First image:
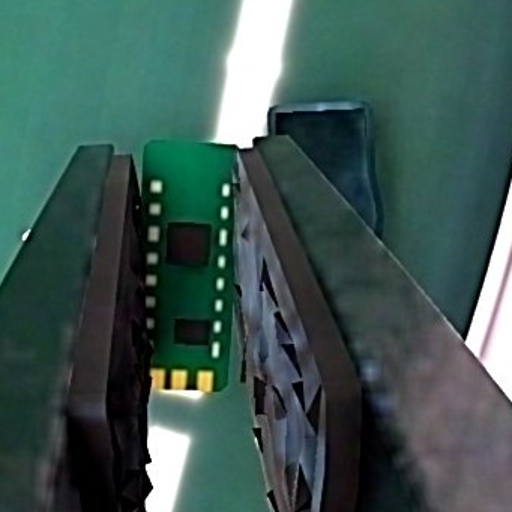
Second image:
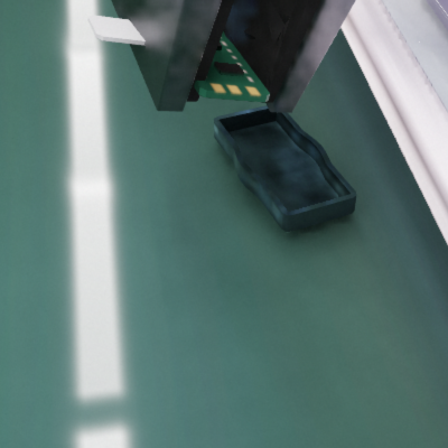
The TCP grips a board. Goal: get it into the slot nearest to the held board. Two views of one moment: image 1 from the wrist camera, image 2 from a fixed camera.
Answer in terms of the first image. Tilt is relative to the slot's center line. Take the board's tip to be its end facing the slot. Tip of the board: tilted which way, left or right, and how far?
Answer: 14.4° to the left
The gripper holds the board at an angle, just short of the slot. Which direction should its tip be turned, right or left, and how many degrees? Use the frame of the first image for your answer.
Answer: Right, 14.4 degrees
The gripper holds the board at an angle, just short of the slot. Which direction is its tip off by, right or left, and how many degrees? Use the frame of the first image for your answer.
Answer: Left, 14.4 degrees
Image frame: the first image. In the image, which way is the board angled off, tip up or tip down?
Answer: Tip down
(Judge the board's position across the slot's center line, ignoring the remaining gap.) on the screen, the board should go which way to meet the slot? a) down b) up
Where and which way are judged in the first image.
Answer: b
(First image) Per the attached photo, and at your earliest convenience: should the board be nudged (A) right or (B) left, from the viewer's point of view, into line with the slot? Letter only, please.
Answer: A
